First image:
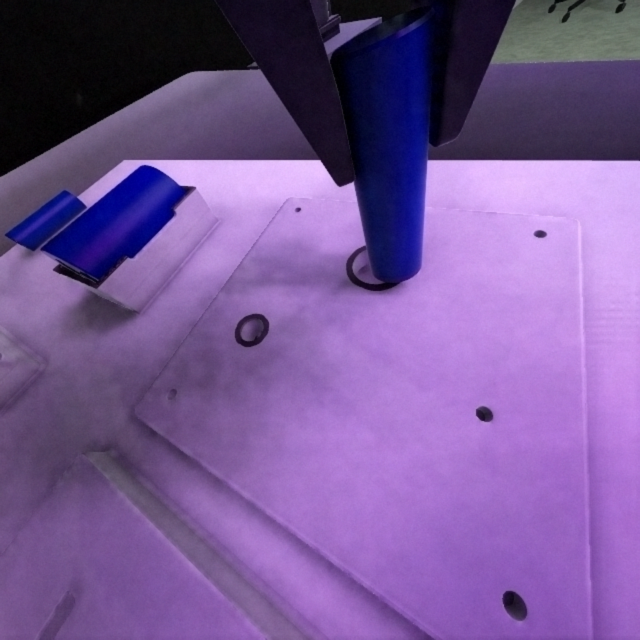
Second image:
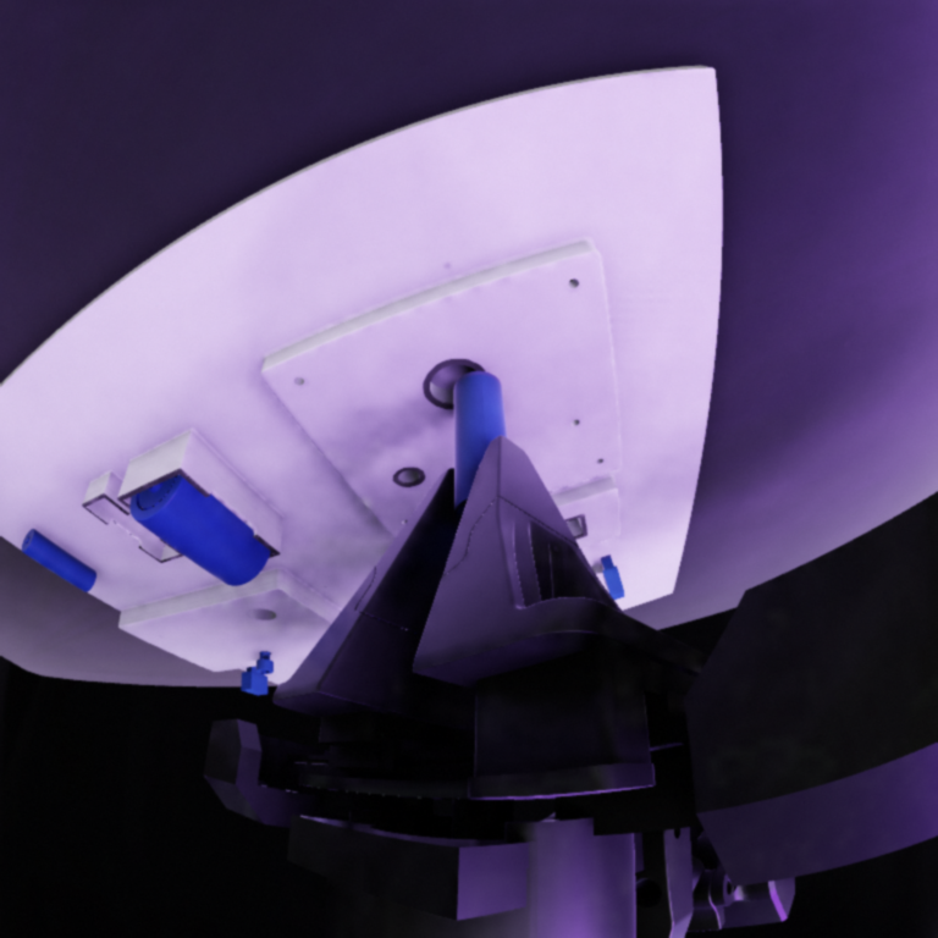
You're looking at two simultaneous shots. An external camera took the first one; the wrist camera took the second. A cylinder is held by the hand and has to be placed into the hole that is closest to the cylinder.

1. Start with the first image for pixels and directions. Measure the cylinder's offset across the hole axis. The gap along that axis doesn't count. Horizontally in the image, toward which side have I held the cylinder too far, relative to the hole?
The right.
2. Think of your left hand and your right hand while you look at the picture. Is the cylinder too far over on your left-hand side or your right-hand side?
It's too far over on the right-hand side.
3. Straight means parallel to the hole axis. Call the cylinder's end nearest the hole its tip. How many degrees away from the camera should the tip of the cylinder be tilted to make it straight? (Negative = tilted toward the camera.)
3°
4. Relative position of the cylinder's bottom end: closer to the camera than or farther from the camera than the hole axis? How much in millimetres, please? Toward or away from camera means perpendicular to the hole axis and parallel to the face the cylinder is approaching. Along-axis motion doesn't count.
3.4 mm closer
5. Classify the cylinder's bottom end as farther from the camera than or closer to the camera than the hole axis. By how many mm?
3.4 mm closer
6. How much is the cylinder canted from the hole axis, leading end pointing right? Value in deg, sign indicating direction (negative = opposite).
7
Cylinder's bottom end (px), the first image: [395, 265]
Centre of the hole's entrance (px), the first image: [376, 264]
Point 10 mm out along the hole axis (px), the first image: [376, 242]
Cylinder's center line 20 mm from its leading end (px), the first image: [391, 208]
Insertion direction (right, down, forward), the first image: [0.21, 0.48, 0.85]
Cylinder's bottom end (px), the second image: [477, 388]
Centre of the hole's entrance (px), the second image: [455, 385]
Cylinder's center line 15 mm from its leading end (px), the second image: [480, 420]
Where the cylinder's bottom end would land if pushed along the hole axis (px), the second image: [476, 382]
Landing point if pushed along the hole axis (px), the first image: [394, 272]
